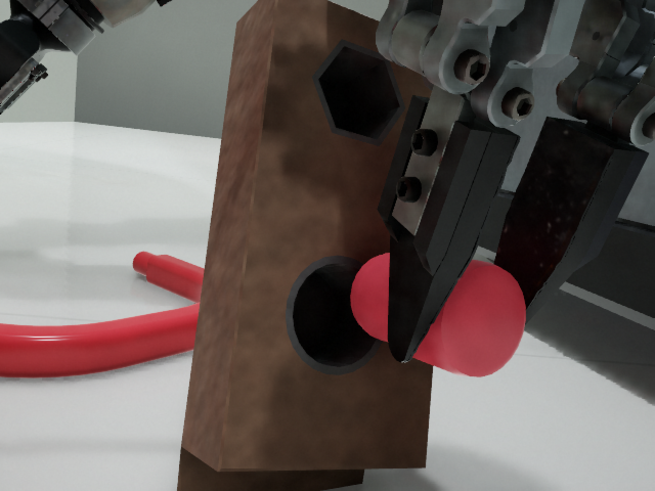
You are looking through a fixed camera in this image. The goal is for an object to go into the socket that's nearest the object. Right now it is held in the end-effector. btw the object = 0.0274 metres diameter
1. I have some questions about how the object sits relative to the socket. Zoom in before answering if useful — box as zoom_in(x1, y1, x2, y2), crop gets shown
zoom_in(270, 190, 550, 470)
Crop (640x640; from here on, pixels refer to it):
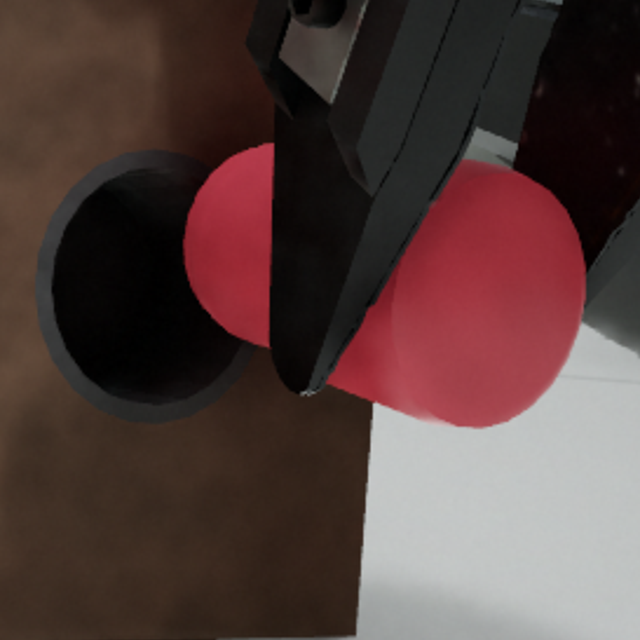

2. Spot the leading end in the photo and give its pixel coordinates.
(264, 239)

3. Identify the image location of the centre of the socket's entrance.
(157, 285)

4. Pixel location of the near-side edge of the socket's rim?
(51, 285)

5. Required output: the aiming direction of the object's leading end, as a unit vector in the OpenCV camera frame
[-0.49, -0.08, 0.87]

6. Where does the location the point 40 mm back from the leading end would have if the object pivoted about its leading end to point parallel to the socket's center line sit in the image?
(493, 236)

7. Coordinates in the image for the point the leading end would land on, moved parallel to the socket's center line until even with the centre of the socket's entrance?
(249, 239)

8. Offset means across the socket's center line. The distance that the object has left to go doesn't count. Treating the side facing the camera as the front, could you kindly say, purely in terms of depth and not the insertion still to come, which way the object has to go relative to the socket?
Toward the front

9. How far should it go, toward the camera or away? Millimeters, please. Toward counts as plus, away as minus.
+13.5 mm

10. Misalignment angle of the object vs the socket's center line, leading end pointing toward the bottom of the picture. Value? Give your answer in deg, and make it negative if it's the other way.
-9

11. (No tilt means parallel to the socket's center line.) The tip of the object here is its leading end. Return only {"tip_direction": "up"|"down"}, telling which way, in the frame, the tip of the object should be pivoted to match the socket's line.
{"tip_direction": "down"}
